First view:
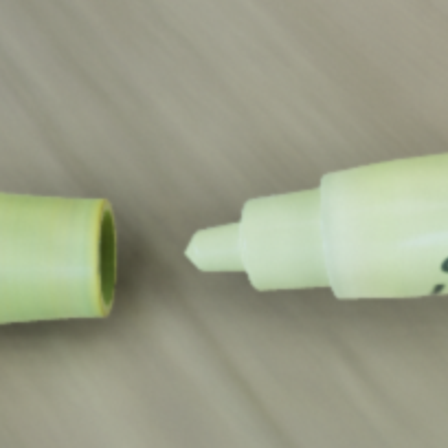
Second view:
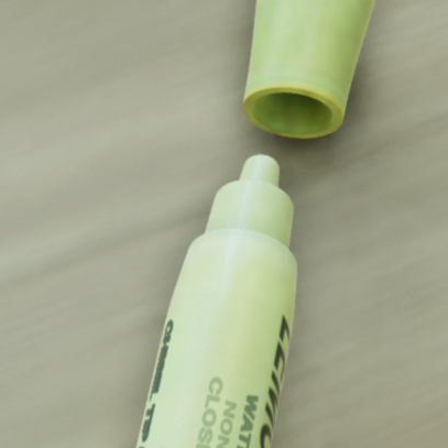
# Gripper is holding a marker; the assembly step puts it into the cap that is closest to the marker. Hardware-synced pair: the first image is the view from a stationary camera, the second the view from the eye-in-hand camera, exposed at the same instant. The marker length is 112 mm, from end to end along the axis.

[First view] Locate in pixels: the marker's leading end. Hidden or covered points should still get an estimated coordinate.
(184, 252)
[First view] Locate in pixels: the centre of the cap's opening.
(107, 257)
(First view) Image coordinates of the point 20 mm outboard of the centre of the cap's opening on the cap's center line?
(259, 257)
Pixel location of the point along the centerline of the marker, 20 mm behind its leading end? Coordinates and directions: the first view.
(338, 235)
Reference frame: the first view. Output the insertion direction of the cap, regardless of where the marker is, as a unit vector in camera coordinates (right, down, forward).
[-0.99, 0.00, -0.17]
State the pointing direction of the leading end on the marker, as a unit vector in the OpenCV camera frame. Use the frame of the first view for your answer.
[-0.99, 0.11, 0.03]
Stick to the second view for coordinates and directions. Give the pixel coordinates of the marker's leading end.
(264, 155)
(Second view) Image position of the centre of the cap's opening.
(292, 114)
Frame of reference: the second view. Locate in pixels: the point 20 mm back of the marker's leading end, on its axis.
(241, 266)
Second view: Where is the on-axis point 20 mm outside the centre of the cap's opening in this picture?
(268, 234)
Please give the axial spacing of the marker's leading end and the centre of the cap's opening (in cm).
1.1
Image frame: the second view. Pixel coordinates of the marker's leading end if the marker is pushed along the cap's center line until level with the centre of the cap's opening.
(277, 90)
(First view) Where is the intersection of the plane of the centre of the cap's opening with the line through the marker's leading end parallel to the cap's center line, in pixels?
(98, 253)
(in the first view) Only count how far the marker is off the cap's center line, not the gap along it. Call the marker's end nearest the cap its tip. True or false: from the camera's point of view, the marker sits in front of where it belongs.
True
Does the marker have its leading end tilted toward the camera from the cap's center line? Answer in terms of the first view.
No
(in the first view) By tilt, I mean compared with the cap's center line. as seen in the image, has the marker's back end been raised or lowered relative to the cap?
it's been raised.
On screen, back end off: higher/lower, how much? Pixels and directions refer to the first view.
Higher, 6°
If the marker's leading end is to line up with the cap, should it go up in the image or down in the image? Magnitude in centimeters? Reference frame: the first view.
0.1 cm down
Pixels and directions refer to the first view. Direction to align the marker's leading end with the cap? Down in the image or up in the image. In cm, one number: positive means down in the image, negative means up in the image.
0.1
